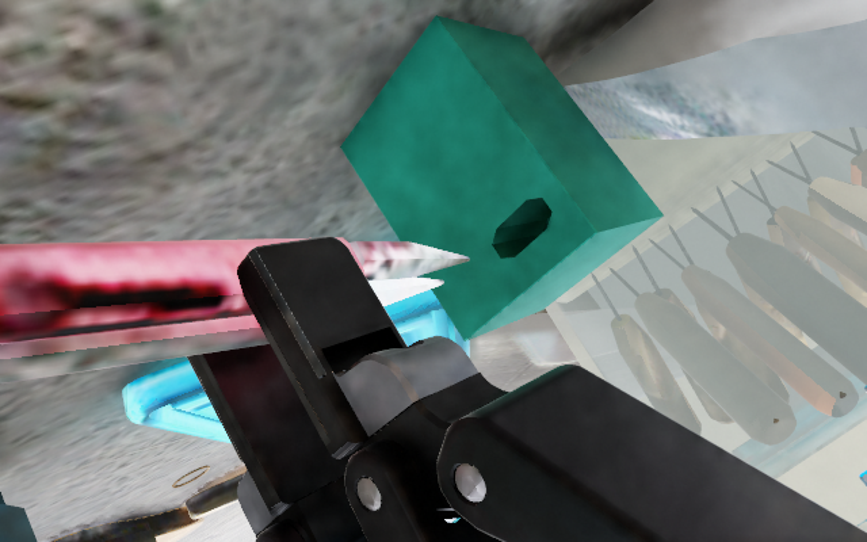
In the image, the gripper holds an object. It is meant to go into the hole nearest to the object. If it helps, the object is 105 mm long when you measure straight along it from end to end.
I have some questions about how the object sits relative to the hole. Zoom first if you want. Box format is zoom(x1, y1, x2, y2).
zoom(310, 90, 600, 380)
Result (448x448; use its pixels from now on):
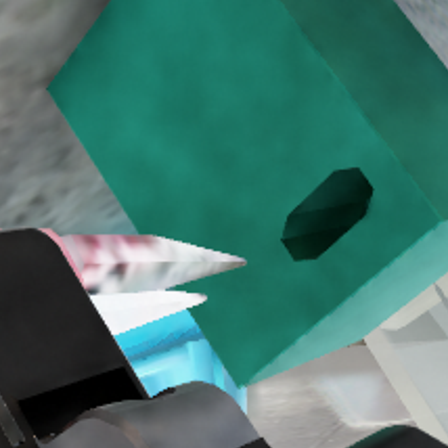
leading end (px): [224, 280]
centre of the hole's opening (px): [325, 215]
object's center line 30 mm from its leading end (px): [91, 290]
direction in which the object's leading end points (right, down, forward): [0.67, -0.05, 0.74]
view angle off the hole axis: 31°
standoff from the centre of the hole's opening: 26.3 mm
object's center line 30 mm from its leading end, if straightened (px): [100, 311]
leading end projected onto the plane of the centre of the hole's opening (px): [307, 258]

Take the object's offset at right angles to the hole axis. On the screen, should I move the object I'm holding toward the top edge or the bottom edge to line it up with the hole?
top

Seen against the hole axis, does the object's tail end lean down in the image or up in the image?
up

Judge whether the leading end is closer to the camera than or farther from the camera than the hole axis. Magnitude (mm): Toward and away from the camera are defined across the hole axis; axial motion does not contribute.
farther, 5.9 mm

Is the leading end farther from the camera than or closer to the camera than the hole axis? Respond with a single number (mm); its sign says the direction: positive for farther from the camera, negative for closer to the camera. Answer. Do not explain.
5.9

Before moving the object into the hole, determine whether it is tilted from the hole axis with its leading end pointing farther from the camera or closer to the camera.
closer

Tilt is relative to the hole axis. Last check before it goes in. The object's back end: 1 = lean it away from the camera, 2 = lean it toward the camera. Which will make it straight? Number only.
2
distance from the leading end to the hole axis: 9.3 mm
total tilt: 7°
